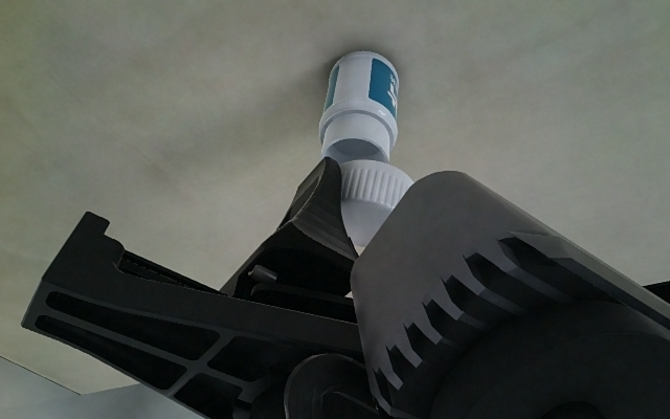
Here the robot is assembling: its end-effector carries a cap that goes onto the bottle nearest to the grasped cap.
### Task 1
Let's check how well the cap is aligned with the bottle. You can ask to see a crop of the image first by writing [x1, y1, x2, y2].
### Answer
[280, 80, 500, 300]
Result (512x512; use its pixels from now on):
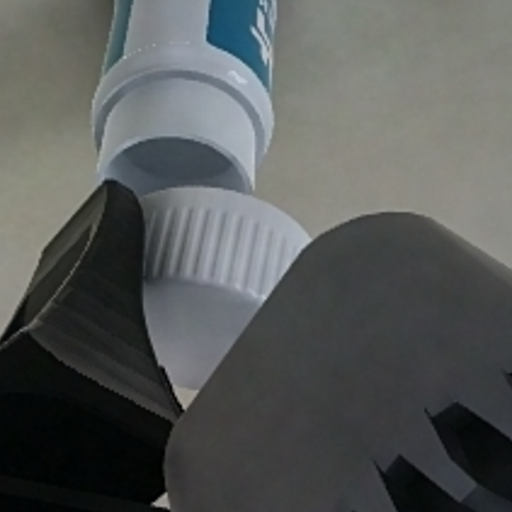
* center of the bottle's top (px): [173, 195]
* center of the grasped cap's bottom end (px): [214, 252]
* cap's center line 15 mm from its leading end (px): [199, 326]
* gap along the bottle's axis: 23.8 mm
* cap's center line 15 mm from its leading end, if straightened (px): [209, 316]
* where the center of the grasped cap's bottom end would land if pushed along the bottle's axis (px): [220, 164]
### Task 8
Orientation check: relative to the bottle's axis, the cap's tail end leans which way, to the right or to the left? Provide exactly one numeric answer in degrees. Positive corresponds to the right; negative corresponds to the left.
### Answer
-5.4
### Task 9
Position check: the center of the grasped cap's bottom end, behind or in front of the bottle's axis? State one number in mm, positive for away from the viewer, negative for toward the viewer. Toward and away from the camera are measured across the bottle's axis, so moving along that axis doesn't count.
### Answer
-8.9
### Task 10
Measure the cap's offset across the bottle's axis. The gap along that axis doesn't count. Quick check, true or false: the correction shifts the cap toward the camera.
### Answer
False
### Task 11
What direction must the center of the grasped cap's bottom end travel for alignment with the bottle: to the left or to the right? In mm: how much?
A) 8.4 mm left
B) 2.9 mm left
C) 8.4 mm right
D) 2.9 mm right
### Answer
A
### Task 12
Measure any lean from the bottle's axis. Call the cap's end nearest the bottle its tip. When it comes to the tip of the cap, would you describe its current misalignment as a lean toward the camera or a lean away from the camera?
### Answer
Toward
